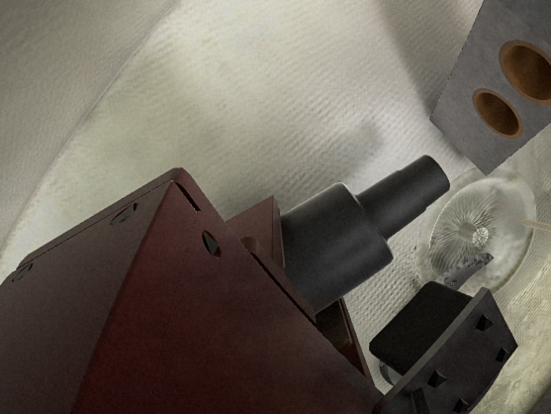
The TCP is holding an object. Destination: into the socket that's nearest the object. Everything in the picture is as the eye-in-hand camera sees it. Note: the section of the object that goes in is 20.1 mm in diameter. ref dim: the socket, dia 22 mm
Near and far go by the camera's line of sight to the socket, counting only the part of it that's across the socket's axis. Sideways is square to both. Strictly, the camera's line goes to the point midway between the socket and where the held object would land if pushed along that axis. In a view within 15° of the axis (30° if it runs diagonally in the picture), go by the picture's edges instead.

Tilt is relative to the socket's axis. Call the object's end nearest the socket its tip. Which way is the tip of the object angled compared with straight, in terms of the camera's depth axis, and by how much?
Toward the camera, 4°

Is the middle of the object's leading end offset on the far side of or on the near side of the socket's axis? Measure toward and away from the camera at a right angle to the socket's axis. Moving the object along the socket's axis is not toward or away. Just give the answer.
far side

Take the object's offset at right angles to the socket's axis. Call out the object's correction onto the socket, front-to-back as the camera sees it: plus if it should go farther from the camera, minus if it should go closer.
-8 mm

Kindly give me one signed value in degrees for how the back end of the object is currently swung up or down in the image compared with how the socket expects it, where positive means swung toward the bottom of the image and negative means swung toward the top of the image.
-8°

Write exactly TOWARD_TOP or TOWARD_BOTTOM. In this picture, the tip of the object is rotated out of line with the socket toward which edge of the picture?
TOWARD_BOTTOM
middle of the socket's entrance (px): [496, 114]
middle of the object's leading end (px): [437, 171]
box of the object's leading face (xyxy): [424, 153, 451, 189]
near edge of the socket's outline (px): [506, 104]
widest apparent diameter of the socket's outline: 54 px
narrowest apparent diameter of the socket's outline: 27 px
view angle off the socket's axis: 61 deg
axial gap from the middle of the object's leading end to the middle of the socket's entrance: 32 mm
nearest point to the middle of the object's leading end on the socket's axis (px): [444, 167]
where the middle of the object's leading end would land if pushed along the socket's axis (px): [488, 120]
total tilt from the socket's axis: 9 deg
